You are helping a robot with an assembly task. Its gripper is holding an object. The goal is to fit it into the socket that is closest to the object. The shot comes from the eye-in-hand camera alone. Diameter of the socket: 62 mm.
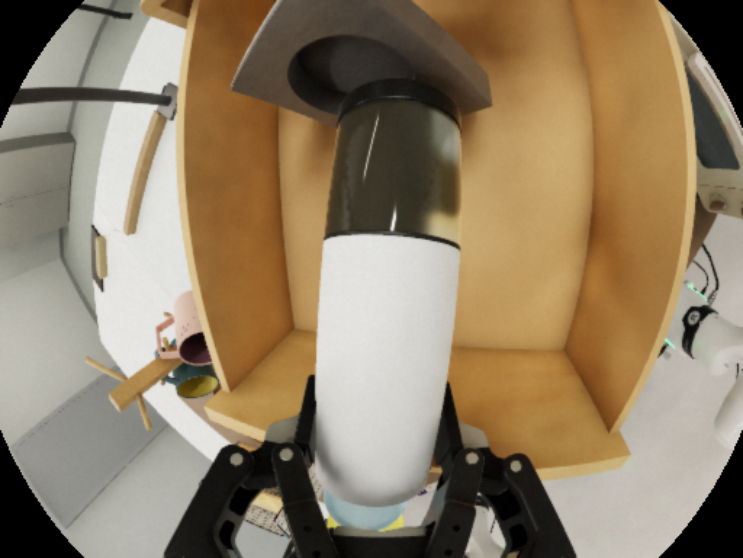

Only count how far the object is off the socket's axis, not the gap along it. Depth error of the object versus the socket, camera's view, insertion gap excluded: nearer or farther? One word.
farther
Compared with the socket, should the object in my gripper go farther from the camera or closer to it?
It should go closer to the camera.
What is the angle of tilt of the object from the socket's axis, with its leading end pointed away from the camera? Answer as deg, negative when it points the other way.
0
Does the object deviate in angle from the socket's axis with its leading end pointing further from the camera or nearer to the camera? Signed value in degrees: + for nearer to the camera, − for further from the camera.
0
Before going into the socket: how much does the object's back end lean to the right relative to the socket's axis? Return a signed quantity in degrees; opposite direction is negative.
0
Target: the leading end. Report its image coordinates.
[399, 117]
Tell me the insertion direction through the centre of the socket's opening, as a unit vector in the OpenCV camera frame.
[0.08, -1.00, 0.04]
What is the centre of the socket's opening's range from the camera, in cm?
14.5 cm
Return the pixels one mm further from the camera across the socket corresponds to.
1.3
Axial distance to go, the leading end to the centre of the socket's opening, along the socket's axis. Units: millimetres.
10.5 mm
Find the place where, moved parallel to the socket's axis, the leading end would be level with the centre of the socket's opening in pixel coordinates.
[400, 101]
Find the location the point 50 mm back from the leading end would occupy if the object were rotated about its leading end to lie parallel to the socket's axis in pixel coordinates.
[394, 207]
